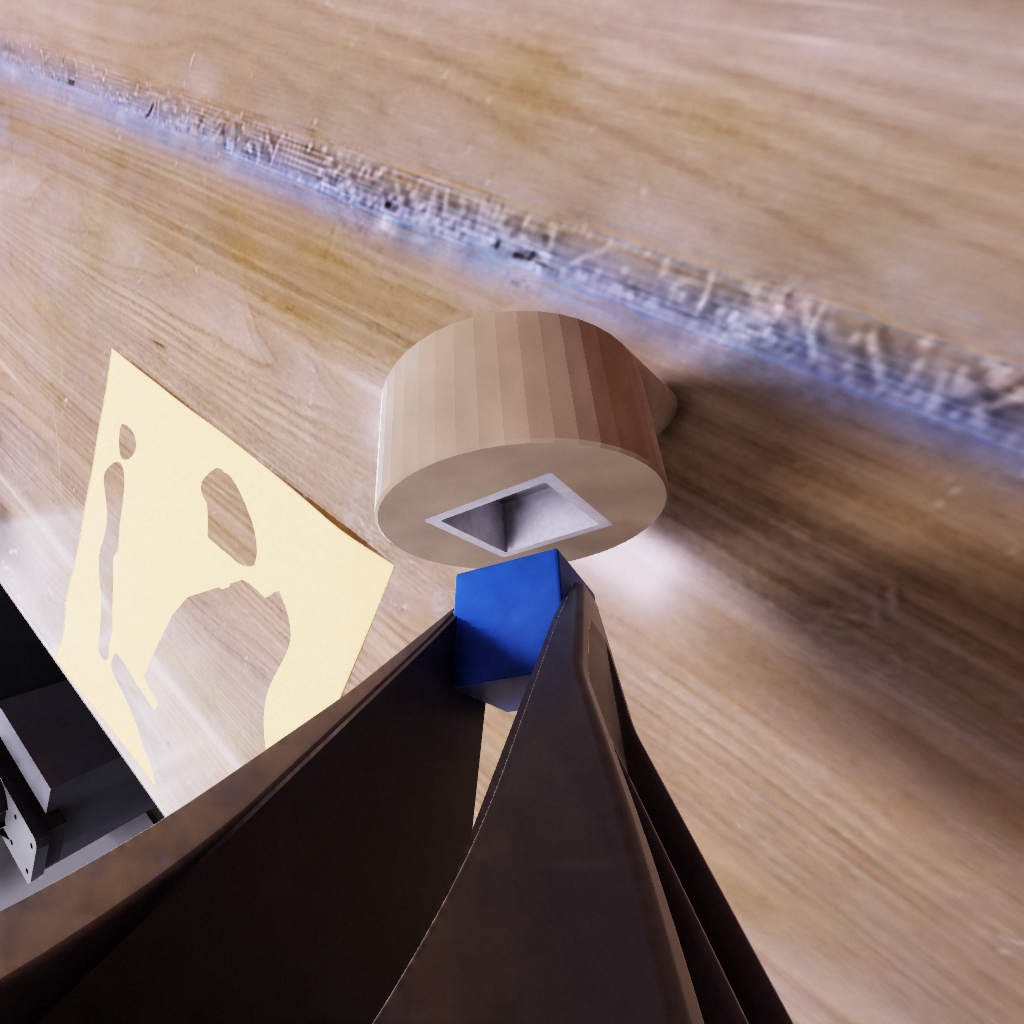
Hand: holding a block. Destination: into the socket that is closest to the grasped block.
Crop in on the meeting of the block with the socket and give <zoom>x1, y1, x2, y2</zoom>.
<zoom>330, 420, 640, 730</zoom>
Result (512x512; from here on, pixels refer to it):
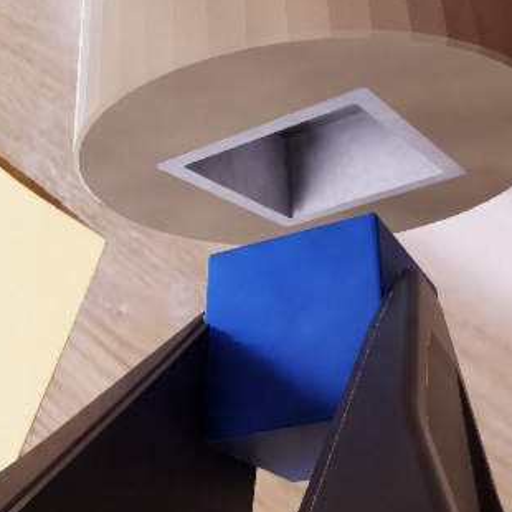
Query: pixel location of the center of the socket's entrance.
[318, 169]
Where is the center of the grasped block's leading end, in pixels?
[327, 270]
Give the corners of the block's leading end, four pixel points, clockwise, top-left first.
[206, 253], [375, 208], [437, 286], [289, 319]
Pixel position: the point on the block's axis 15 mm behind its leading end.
[331, 372]
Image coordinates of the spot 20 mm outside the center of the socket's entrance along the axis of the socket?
[330, 303]
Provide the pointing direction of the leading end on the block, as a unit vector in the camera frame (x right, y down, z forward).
[-0.02, -0.81, 0.59]
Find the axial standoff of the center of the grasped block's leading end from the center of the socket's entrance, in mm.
14
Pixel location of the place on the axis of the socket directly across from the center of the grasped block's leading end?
[326, 260]
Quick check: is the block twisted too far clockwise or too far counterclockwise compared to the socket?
clockwise
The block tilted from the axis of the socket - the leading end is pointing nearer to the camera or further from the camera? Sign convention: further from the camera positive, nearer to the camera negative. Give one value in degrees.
10
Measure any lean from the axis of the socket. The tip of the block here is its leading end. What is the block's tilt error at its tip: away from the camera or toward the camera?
The tip is off by 10° away from the camera.
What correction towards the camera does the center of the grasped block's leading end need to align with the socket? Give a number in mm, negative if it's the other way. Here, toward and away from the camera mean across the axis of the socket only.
5
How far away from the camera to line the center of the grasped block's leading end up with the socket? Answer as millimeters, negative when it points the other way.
-5
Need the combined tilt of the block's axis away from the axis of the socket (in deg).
11
